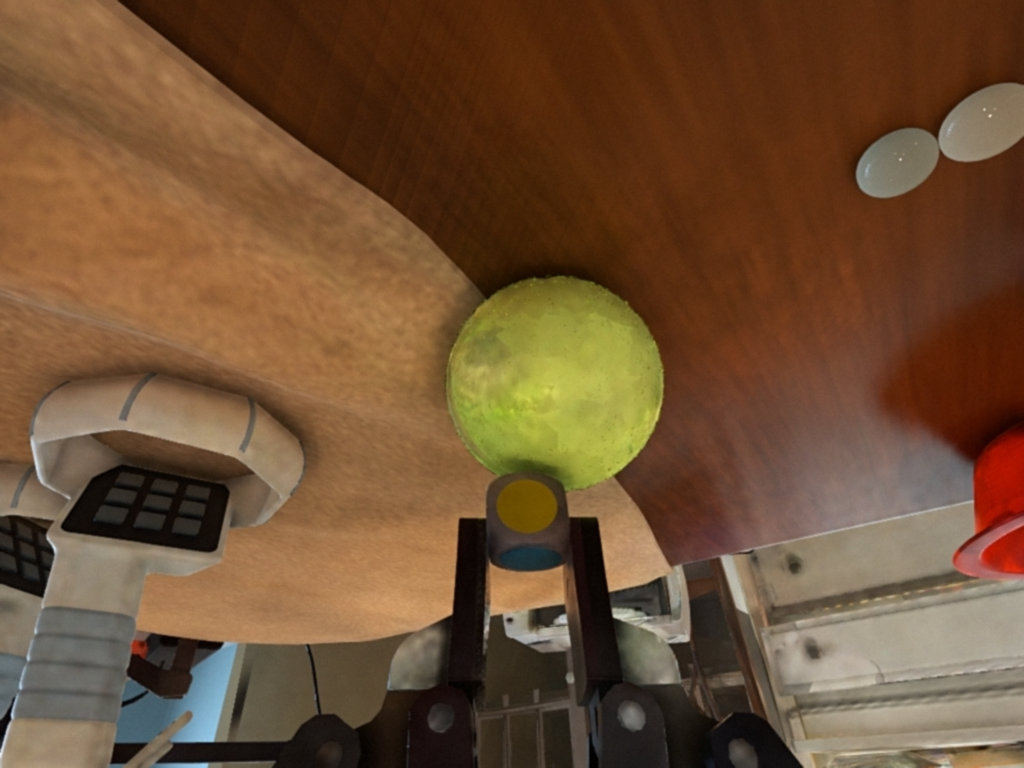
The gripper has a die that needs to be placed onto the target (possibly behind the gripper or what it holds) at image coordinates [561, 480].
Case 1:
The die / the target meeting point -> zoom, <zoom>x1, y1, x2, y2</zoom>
<zoom>400, 420, 620, 640</zoom>
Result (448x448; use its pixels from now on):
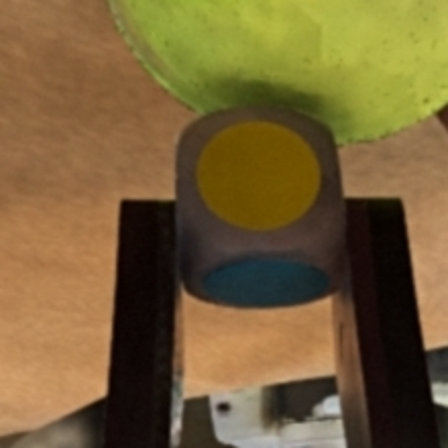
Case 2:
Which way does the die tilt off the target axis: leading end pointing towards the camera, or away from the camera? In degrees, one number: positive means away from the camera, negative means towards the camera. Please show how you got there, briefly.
If it were straight, the die would be seen about 64° from end-on
It's seen about 61° from end-on
Its rear end leans 64 - 61 = 3° towards the camera, so its leading end points away from the camera
So: 3
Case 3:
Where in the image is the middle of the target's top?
(328, 123)
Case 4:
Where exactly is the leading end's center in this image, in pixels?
(254, 139)
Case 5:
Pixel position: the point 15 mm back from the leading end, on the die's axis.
(259, 249)
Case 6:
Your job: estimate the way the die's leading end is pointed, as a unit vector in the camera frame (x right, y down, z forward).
[-0.02, -0.77, 0.63]
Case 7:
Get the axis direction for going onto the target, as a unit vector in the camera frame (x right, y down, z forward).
[-0.03, -0.80, 0.59]
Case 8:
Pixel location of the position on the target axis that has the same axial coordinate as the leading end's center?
(330, 142)
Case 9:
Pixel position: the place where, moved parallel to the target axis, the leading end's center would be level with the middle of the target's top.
(253, 121)
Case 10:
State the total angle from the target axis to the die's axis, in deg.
3°
